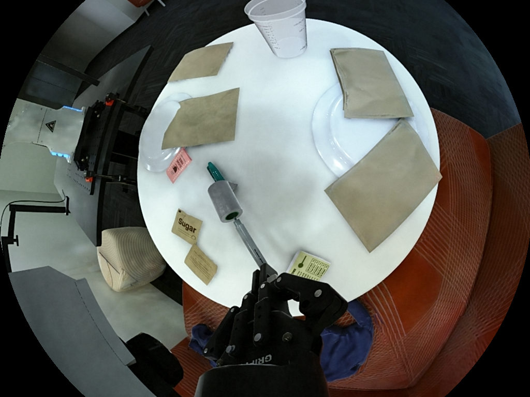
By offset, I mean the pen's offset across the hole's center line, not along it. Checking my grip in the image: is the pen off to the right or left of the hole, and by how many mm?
Right, 2 mm

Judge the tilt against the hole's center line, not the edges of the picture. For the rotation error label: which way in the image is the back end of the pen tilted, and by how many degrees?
Right, 3°
